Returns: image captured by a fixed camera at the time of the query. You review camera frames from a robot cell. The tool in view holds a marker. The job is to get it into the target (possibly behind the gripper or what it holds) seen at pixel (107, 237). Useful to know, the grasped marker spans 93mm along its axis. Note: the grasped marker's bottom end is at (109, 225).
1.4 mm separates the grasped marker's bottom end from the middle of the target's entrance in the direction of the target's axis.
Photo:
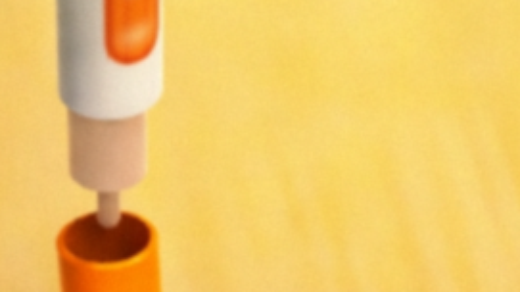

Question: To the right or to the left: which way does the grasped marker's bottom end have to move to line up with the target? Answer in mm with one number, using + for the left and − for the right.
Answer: 0.3
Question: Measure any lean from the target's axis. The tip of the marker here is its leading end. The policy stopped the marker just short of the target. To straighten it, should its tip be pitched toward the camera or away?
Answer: Its tip should be pitched toward the camera.
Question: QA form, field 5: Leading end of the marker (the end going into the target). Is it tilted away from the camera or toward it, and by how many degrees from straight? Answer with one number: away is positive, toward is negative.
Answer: 3°
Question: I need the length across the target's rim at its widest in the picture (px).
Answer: 88 px
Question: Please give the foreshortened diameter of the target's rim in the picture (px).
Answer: 50 px
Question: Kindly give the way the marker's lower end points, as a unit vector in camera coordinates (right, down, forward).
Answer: [0.00, 0.80, 0.60]
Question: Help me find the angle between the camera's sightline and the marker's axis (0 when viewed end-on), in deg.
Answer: 52°
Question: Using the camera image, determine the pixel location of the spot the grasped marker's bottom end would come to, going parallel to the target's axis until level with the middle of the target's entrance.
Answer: (109, 236)
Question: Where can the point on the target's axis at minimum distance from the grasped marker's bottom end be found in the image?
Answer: (106, 226)
